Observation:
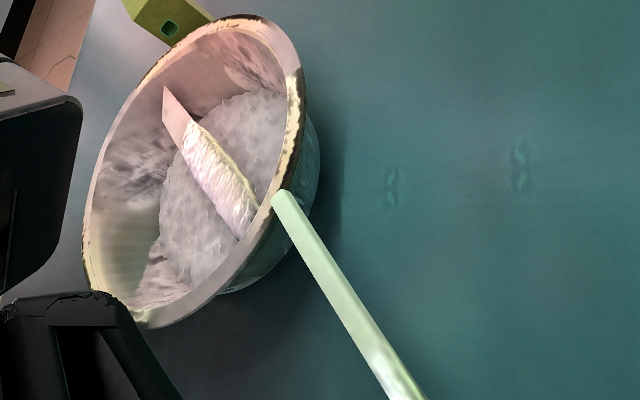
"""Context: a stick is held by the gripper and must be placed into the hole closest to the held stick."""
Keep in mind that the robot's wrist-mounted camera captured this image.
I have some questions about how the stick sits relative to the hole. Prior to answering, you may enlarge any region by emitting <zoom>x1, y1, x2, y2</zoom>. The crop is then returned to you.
<zoom>50, 0, 430, 380</zoom>
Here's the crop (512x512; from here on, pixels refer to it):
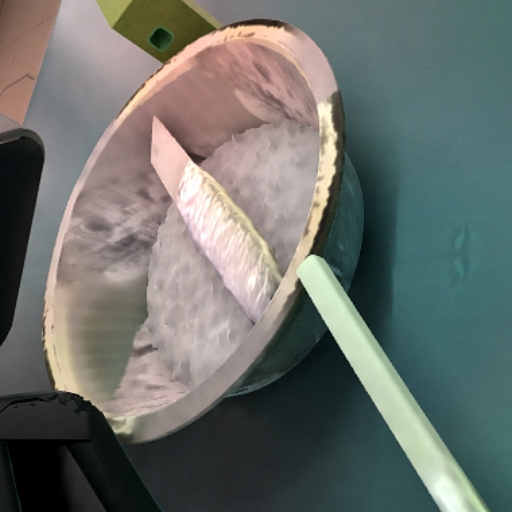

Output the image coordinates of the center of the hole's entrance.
(160, 38)

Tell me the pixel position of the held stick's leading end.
(309, 265)

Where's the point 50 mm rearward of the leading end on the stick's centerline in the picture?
(428, 442)

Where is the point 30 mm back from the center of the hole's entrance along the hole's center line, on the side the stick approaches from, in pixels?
(183, 72)

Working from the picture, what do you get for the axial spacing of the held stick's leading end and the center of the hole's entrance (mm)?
143.3 mm

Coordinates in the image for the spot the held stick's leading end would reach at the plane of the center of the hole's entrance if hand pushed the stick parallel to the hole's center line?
(151, 25)

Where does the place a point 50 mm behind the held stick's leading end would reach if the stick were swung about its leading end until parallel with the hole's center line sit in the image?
(427, 443)

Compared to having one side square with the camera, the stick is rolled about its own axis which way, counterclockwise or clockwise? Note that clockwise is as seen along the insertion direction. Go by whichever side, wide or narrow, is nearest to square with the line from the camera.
Counterclockwise

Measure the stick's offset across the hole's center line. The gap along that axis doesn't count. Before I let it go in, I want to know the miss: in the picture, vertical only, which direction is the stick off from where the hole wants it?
Up

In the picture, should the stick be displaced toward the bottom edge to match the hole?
Yes

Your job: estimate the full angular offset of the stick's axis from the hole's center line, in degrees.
0 degrees
